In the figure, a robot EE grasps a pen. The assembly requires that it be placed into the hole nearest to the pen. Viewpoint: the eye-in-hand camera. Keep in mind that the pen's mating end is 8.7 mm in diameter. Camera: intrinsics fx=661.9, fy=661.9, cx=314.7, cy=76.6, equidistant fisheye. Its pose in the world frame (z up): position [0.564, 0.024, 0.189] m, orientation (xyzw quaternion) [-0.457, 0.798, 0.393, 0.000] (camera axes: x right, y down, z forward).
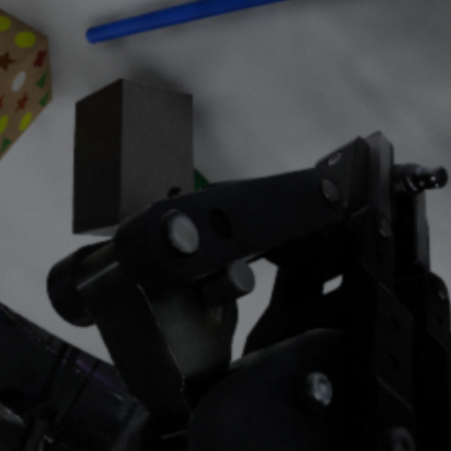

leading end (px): [198, 192]
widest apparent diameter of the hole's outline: 23 px
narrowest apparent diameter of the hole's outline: 18 px
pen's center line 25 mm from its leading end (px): [227, 191]
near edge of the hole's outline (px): [168, 200]
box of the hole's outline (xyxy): [167, 187, 185, 209]
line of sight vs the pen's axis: 26°
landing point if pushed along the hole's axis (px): [173, 198]
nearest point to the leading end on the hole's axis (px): [202, 192]
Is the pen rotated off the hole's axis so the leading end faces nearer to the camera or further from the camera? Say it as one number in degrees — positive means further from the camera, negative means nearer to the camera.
13
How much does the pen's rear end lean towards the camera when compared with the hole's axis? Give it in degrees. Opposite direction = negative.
13
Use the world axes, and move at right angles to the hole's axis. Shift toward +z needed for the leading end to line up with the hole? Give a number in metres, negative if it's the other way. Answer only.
-0.0015
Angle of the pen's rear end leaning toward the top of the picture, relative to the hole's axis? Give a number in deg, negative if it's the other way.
-5
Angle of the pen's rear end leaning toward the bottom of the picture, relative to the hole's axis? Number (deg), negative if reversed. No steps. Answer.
5
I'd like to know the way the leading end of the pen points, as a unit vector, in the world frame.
[-0.06, 0.97, -0.23]
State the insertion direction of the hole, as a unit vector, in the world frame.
[0.00, 1.00, 0.00]
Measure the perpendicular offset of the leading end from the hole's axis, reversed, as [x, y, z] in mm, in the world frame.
[-1.3, 0.0, -1.5]
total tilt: 14°
